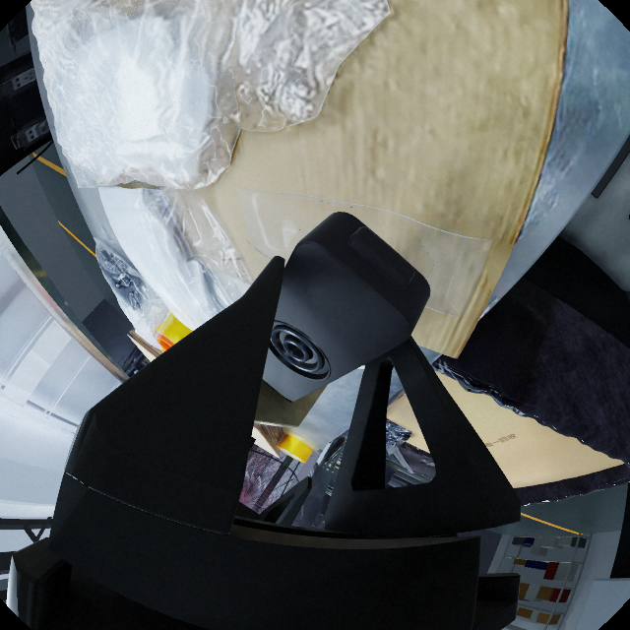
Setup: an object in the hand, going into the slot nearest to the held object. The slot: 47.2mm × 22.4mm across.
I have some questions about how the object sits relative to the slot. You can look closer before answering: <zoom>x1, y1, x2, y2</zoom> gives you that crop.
<zoom>180, 200, 410, 430</zoom>
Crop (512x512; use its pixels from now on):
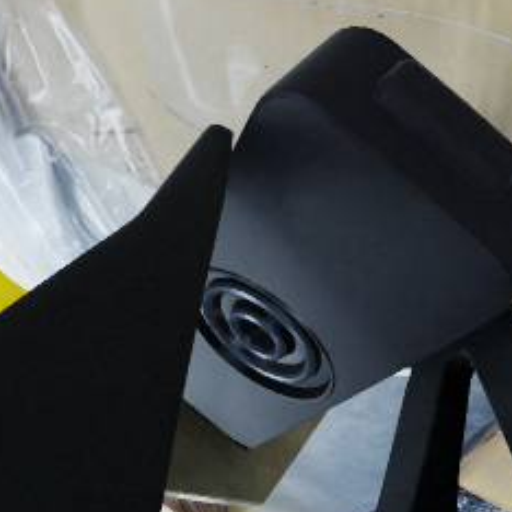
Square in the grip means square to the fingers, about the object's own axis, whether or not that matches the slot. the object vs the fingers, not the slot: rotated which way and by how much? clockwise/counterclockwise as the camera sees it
clockwise, 22°
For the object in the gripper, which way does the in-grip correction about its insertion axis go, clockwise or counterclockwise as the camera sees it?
counterclockwise
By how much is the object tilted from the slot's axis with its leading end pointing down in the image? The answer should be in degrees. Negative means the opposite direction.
1
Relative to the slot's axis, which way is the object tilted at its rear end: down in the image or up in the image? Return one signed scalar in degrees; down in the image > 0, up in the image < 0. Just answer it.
-1
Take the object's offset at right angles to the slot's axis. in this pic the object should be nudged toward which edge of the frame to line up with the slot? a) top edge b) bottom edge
a
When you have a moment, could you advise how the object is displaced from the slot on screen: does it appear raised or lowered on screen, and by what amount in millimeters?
Lowered, 2.7 mm
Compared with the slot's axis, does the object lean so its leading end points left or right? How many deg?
0°
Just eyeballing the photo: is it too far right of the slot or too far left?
It's too far left.
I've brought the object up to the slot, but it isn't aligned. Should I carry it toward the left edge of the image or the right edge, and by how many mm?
The right edge, 1.6 mm
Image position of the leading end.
(209, 379)
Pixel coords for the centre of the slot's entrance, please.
(209, 377)
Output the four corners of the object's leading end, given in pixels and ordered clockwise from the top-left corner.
(181, 316), (276, 395), (238, 445), (139, 362)
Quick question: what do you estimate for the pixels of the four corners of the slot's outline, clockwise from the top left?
(173, 302), (287, 398), (247, 453), (127, 353)
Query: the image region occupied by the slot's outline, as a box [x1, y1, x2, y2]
[127, 302, 287, 453]
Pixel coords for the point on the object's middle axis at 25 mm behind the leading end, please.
(231, 357)
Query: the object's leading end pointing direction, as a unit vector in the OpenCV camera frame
[-0.36, 0.41, 0.84]
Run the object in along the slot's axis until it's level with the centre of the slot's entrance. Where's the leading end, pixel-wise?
(203, 385)
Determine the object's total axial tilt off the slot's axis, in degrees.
1
